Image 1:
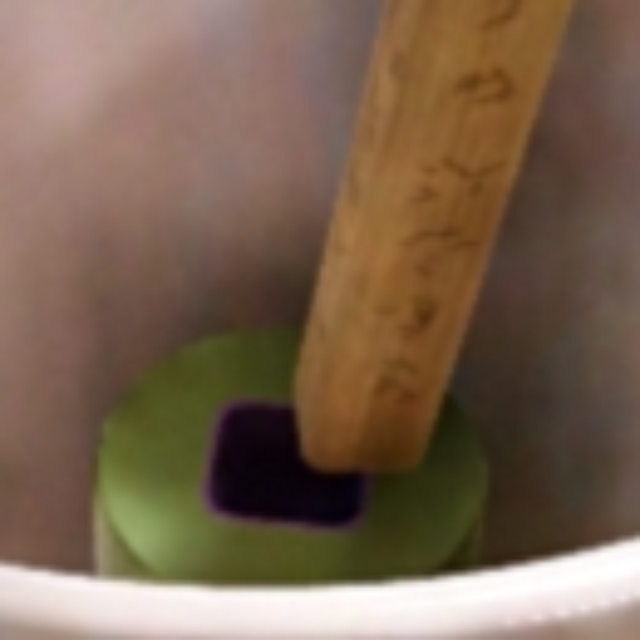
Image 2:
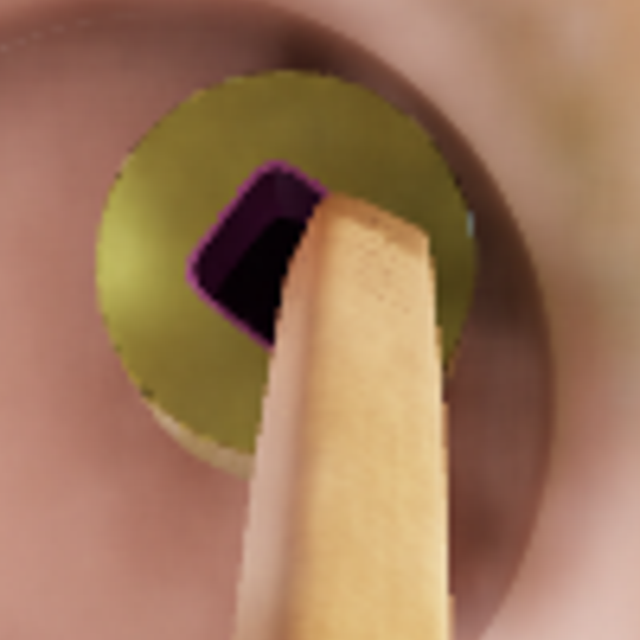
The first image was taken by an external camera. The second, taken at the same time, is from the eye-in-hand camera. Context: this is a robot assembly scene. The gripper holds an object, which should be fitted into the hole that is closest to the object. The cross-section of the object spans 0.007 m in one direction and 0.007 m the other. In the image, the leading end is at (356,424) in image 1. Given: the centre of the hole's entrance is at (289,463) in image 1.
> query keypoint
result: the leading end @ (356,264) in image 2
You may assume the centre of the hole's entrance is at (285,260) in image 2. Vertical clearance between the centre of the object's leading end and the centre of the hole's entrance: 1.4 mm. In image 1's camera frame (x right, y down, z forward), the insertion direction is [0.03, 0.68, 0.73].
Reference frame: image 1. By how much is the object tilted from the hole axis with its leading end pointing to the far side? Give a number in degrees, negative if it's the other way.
9
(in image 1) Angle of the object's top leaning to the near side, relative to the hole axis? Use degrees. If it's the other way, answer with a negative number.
9
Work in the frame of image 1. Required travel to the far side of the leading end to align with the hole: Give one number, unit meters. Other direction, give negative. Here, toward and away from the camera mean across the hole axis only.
-0.0021
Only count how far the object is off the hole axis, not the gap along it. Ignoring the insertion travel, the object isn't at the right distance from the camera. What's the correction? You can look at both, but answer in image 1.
Bring it closer to the camera.
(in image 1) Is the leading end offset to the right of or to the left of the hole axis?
right
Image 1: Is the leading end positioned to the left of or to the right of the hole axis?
right
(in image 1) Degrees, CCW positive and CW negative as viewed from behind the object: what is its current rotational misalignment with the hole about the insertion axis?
14°
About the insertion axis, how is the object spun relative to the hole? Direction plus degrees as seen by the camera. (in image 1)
CCW 14°
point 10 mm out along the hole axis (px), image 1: (296,340)
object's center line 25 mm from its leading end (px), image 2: (354,313)
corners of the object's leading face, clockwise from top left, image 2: (325,183), (436,232), (388,344), (277,296)
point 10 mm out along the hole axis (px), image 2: (283,244)
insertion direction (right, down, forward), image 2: [-0.01, 0.28, 0.96]
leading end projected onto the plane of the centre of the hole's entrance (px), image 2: (356,266)
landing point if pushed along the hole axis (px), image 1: (354,441)
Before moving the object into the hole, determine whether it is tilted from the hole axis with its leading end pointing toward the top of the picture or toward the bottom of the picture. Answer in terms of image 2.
up
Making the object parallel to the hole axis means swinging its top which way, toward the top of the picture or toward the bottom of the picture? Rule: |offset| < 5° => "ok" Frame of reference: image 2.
up
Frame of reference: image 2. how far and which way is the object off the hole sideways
4.1 mm right
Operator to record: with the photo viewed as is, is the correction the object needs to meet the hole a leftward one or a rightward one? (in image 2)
Leftward
